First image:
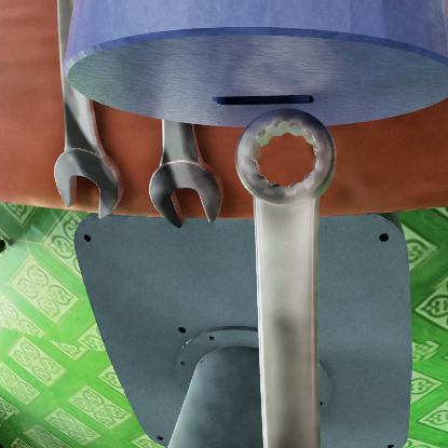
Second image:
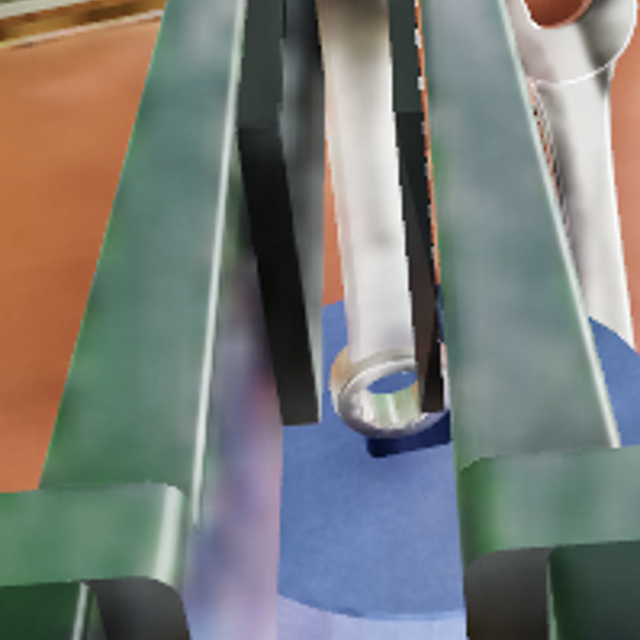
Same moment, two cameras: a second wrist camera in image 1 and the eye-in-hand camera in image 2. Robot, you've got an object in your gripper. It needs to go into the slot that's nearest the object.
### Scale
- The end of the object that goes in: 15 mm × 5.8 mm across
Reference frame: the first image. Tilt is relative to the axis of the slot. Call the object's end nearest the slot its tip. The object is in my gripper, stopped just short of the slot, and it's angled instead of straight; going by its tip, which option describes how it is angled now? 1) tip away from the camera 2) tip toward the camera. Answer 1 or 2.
1
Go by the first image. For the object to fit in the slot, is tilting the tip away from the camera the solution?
No
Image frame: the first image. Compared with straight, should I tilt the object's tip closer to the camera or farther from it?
Closer to the camera.
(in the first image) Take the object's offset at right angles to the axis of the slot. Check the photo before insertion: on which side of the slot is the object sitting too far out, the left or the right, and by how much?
The right, 3.5 mm
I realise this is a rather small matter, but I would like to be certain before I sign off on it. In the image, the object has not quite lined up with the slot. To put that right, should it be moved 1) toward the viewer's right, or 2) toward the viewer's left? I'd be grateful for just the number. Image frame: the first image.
2
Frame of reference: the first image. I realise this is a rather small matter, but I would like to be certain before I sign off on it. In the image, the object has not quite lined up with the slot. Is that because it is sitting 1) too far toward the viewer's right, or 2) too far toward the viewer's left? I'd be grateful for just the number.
1
